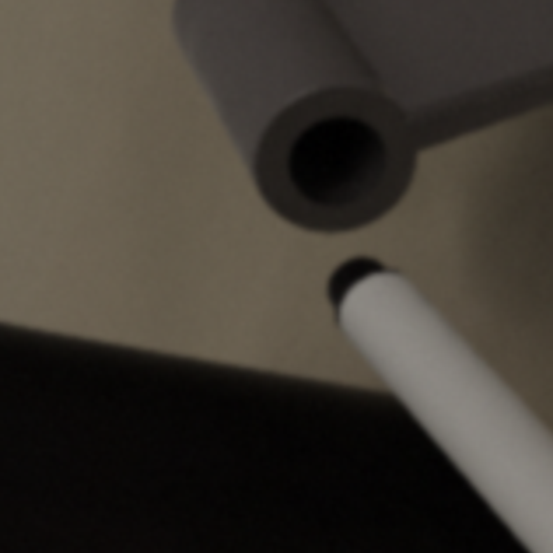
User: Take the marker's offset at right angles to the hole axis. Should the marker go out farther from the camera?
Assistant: Yes
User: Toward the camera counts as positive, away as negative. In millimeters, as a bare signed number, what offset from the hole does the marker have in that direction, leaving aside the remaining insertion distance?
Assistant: 4.6
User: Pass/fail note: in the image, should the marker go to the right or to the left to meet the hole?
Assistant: To the right
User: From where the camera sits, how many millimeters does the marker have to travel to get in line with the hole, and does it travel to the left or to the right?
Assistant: 5.5 mm, to the right
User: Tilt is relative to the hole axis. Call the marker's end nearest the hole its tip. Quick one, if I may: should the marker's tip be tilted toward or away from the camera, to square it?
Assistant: Away
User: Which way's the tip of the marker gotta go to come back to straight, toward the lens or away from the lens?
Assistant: Away
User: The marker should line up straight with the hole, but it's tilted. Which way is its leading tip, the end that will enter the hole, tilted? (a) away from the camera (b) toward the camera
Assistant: b
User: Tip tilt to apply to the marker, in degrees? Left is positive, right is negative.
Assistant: -7°
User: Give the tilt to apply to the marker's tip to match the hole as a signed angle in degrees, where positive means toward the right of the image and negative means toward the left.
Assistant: +7°
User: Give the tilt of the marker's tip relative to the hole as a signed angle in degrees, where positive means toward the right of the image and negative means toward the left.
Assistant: -7°
